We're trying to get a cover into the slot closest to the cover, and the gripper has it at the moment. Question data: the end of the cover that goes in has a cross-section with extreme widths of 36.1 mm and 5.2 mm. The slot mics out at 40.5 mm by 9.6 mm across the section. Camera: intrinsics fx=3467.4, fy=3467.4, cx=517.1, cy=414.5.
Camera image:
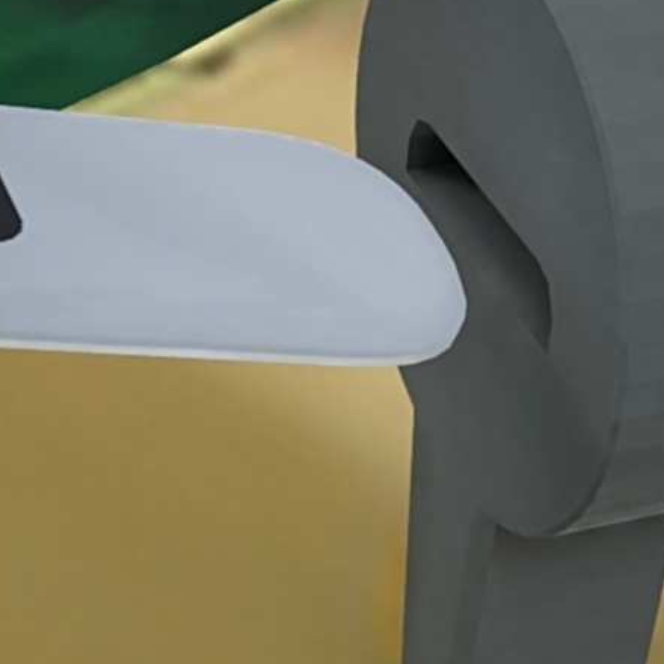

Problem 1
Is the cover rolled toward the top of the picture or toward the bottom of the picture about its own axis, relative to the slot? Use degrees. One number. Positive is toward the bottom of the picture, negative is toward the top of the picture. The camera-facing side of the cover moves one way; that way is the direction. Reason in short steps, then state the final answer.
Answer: Across its leading end, its midline runs from (434, 267) to (449, 235)
Matched to the slot, that would run from (435, 268) to (448, 233)
So it's rolled about 6° toward the bottom of the picture
=> 6
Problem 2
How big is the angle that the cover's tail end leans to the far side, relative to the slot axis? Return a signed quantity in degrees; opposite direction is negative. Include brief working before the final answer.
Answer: If it were straight, the cover would be seen about 67° from end-on
It's seen about 58° from end-on
Its tail end leans 67 - 58 = 9° to the near side, so its leading end points to the far side
=> -9
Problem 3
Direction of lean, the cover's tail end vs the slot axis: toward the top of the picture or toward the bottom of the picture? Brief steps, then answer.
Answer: Leading end at (441, 251)
50 mm back along its center line: (39, 220)
If it were straight, that would be at (19, 323)
The difference has a component of 97.0 px toward the top of the picture
At about 9.38 px/mm, that's 97.0 / 9.38 = 10.3 mm
Its tail end leans asin(10.3 / 50) = 12° that way, so its leading end points toward the bottom of the picture
=> up
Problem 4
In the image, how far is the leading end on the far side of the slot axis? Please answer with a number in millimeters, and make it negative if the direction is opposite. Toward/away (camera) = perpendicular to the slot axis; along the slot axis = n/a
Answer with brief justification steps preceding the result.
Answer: Leading end at (441, 251), slot at (478, 225)
Gap along the axis ≈ 8.8 mm
Pushed straight in, it lands at (511, 239)
Its miss has a component of 30.5 px to the near side
Scale that way ≈ 3.44 px/mm
Offset = 30.5 / 3.44 = 8.9 mm
=> -8.9
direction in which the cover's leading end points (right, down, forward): [0.84, 0.04, 0.54]
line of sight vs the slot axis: 67°
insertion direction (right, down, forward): [0.90, -0.17, 0.40]
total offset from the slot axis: 9.1 mm
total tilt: 15°
